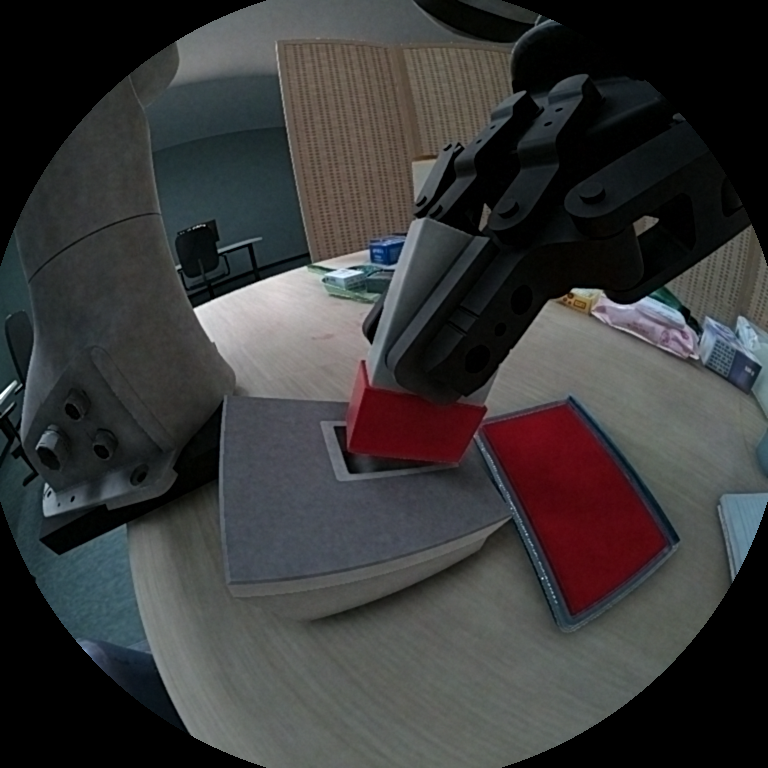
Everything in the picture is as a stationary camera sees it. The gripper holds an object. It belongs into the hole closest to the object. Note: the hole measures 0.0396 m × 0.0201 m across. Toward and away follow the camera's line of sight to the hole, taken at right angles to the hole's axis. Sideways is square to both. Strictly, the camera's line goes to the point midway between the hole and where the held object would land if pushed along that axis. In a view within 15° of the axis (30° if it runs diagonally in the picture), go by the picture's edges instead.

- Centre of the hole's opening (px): (393, 446)
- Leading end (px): (402, 440)
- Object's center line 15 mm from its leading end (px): (417, 403)
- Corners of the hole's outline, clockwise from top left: (332, 425), (425, 425), (449, 463), (348, 474)
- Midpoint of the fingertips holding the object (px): (416, 346)
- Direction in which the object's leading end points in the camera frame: [-0.27, 0.86, 0.43]
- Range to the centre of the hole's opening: 9.7 cm
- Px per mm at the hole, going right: 2.9
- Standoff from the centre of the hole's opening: 5.1 mm
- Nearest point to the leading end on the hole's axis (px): (399, 436)
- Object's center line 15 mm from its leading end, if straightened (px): (421, 407)
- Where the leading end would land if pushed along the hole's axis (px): (396, 450)

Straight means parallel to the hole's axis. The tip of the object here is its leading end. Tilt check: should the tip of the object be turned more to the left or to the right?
left

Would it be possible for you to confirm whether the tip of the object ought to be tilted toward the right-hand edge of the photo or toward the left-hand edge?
It ought to be tilted toward the left-hand edge.

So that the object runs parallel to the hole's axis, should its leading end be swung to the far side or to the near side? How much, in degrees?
Far side, 4°

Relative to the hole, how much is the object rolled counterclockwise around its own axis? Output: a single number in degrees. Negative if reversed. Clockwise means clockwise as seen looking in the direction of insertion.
-16

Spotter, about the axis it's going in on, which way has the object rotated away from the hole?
Clockwise

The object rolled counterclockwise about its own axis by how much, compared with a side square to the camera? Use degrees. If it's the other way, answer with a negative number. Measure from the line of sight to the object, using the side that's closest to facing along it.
25
